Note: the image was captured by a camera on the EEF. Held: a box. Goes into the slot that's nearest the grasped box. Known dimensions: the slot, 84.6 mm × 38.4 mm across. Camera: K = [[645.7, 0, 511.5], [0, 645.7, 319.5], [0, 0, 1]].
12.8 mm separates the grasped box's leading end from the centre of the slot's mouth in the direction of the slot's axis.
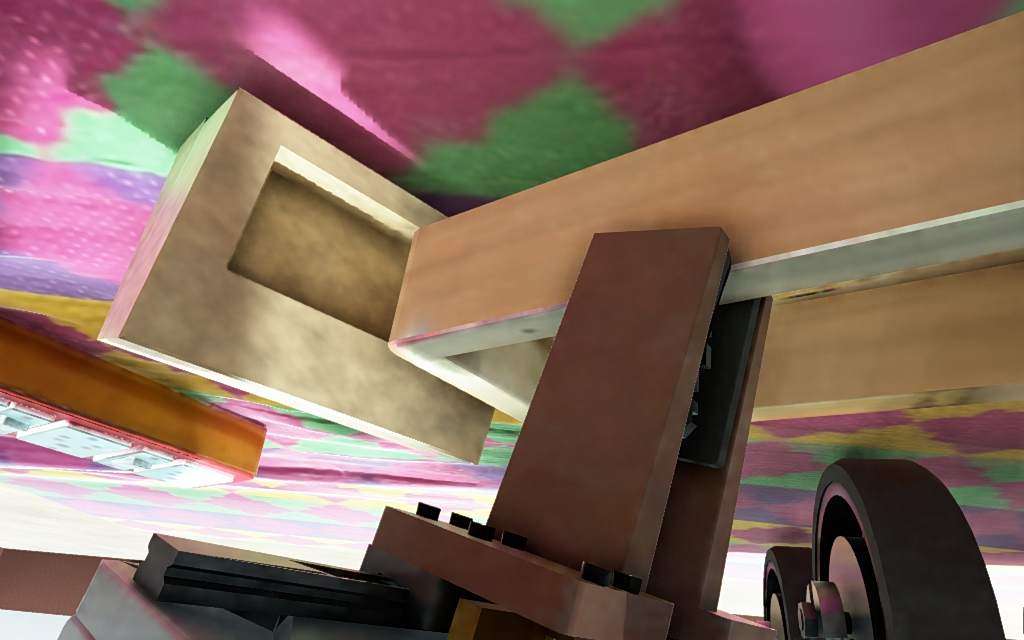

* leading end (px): [484, 345]
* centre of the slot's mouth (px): [383, 273]
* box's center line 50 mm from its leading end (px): [624, 318]
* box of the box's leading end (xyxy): [384, 237, 556, 436]
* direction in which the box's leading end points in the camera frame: [-0.79, 0.17, 0.59]
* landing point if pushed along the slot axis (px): [461, 345]
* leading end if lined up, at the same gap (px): [404, 269]
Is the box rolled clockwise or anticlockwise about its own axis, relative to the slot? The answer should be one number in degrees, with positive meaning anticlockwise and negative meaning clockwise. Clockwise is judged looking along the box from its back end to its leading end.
-1
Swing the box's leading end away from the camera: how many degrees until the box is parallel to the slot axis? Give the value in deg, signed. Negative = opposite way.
15
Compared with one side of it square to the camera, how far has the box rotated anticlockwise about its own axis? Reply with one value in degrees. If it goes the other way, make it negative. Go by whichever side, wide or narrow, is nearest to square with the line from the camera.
-30
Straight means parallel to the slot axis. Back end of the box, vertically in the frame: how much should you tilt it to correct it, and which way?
7°, down
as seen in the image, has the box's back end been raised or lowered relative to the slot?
it's been raised.
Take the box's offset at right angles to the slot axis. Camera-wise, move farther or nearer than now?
Nearer
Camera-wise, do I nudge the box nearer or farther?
nearer
